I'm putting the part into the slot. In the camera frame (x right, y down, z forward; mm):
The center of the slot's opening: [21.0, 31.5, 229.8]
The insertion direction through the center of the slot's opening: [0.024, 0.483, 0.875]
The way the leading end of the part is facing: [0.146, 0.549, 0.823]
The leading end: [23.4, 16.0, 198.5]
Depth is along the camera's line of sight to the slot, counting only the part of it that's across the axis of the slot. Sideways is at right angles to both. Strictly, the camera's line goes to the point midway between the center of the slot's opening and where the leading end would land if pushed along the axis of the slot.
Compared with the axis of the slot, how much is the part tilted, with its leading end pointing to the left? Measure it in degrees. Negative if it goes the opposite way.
-8
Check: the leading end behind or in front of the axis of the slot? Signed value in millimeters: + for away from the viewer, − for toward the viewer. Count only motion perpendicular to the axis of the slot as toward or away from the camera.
-1
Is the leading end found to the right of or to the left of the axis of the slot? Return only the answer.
Right
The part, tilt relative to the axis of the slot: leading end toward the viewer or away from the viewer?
Toward
